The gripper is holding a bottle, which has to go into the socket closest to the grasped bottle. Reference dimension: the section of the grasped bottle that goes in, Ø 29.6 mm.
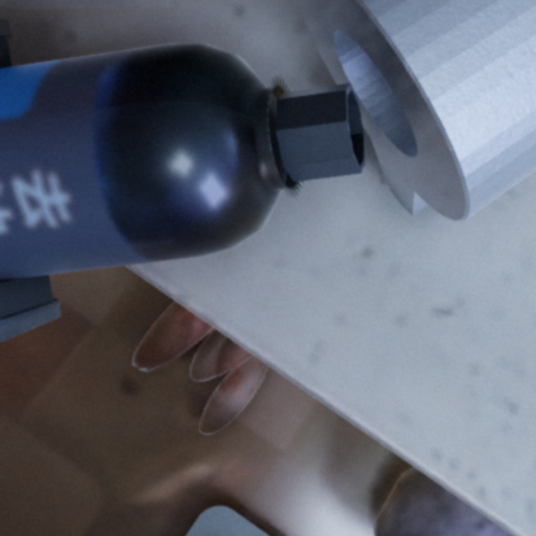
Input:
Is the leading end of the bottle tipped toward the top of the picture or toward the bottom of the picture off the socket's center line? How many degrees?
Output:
down, 24.4°
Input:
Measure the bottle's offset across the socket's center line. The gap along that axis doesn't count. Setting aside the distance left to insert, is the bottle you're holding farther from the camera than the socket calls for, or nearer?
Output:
Farther
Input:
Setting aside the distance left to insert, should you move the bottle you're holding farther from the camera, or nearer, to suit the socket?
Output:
Nearer
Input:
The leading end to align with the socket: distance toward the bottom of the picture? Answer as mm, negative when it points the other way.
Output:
-4
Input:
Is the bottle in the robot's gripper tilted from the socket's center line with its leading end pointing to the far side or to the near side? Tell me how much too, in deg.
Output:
near side, 20.9°
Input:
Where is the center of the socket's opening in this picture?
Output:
(374, 95)
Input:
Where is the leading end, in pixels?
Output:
(356, 127)
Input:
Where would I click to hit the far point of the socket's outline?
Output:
(362, 104)
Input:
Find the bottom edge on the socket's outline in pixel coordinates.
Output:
(413, 157)
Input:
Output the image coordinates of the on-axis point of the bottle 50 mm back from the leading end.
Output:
(146, 155)
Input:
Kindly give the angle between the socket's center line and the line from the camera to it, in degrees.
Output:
77.5°
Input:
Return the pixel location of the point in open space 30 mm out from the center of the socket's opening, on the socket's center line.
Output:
(255, 171)
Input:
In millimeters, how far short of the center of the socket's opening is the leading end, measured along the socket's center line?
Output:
6 mm
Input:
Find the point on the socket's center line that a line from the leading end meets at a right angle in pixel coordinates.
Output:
(352, 109)
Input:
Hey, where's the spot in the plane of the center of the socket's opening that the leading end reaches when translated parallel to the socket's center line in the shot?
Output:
(377, 114)
